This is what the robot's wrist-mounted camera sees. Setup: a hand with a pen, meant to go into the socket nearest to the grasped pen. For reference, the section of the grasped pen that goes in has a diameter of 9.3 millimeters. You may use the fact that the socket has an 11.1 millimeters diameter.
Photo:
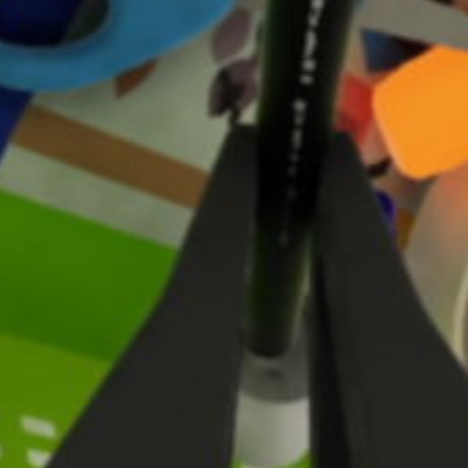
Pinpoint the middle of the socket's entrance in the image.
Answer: [278, 344]
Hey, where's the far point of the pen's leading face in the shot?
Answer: [271, 310]
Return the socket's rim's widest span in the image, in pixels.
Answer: 68 px
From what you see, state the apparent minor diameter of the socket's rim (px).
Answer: 63 px
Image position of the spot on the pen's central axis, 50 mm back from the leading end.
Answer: [291, 146]
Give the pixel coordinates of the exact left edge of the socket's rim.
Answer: [245, 338]
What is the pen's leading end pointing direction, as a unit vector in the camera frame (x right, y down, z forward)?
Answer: [-0.15, 0.51, 0.85]
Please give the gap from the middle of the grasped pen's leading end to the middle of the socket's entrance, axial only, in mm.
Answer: 1.3 mm
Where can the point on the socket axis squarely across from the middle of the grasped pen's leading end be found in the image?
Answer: [279, 341]
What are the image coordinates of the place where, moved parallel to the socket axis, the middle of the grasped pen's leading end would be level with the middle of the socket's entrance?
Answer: [267, 338]
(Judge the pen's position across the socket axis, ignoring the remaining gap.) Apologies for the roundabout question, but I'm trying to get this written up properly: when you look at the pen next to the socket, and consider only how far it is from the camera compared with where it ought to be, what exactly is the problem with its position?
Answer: It's too far from the camera
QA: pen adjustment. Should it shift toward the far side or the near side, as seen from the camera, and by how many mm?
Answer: Near side, 0.8 mm
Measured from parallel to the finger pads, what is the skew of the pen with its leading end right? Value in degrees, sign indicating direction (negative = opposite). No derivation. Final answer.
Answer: 0.1
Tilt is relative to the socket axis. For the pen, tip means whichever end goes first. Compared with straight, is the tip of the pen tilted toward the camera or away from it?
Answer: The tip is tilted 5.2° toward the camera.
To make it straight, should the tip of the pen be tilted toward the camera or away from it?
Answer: The tip should be tilted 5.2° away from the camera.
